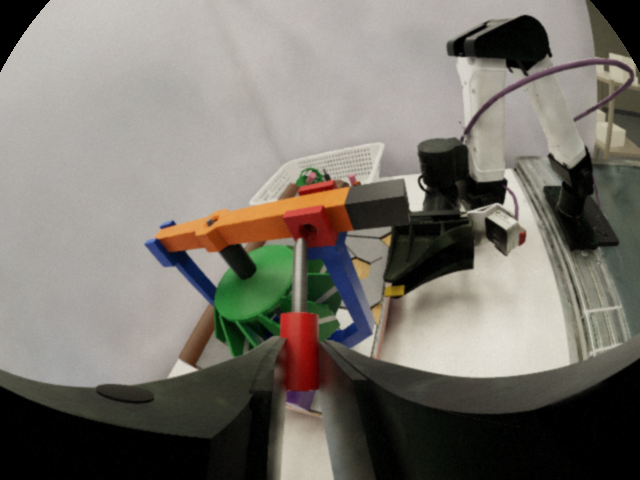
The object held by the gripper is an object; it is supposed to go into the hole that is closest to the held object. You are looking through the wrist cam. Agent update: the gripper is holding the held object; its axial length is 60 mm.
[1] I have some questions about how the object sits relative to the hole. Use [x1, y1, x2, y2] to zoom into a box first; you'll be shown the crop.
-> [240, 220, 350, 330]
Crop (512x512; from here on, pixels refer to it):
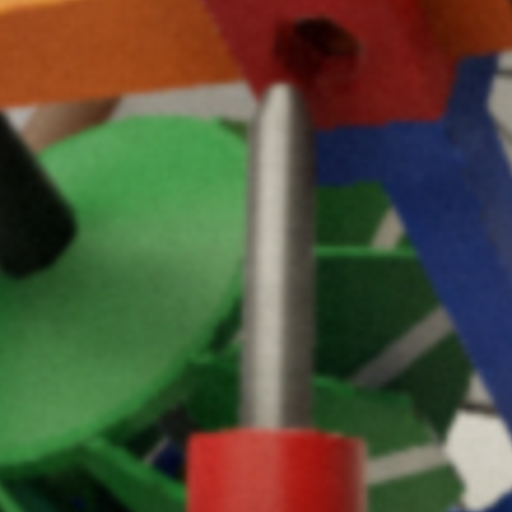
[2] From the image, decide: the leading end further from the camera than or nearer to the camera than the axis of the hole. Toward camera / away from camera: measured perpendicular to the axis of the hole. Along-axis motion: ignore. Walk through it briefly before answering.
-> Leading end at (283, 90), hole at (318, 54)
Gap along the axis ≈ 2.6 mm
Pushed straight in, it lands at (291, 71)
Its miss has a component of 26.0 px further from the camera
Scale that way ≈ 7.56 px/mm
Offset = 26.0 / 7.56 = 3.4 mm
Answer: further
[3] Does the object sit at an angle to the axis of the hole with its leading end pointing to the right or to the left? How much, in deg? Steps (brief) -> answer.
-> Leading end at (283, 90)
30 mm back along its center line: (276, 419)
If it were straight, that would be at (161, 360)
The difference has a component of 133.9 px to the right
At about 12.76 px/mm, that's 133.9 / 12.76 = 10.5 mm
Its back end leans asin(10.5 / 30) = 20° that way, so its leading end points to the left
Answer: left, 20°
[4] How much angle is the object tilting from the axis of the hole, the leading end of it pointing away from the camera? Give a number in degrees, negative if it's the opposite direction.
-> -14
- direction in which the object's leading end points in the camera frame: [-0.01, -0.90, 0.44]
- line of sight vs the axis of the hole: 46°
